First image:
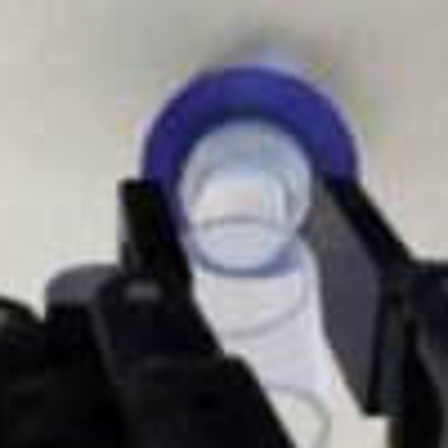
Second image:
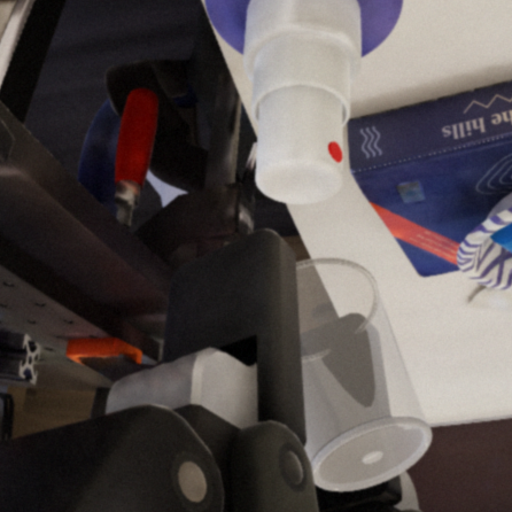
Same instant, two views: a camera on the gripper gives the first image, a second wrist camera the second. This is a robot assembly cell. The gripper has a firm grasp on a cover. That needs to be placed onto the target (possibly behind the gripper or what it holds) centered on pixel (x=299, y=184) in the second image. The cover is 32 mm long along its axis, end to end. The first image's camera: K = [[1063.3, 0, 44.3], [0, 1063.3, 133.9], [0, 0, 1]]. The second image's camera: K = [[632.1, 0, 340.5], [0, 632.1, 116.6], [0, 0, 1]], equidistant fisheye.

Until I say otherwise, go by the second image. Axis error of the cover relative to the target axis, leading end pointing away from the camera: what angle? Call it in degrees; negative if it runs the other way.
+24
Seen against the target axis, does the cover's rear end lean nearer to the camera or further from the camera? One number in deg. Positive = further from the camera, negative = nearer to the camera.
-24
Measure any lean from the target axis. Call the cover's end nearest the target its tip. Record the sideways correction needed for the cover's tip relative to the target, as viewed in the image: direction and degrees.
Right, 16°
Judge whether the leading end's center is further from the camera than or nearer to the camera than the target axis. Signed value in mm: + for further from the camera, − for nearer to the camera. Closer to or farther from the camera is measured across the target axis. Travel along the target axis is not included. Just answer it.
-2
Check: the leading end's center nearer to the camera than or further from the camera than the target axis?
Nearer
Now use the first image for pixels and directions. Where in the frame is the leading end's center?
(234, 277)
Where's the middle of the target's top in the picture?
(238, 223)
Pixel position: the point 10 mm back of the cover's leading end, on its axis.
(242, 321)
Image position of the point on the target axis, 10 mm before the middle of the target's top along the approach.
(236, 236)
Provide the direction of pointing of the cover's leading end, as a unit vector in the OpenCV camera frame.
[0.02, -0.57, 0.82]
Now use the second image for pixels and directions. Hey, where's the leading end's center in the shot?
(309, 312)
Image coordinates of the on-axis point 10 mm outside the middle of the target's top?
(298, 229)
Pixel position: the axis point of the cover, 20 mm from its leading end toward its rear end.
(346, 400)
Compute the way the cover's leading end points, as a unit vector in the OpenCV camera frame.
[-0.32, -0.47, 0.82]
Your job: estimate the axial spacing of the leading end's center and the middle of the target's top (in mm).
27
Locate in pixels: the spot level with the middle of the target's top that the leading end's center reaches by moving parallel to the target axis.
(309, 180)
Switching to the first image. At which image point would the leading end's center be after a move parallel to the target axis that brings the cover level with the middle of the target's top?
(240, 238)
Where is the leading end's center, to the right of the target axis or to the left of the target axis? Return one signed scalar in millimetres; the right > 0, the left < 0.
0
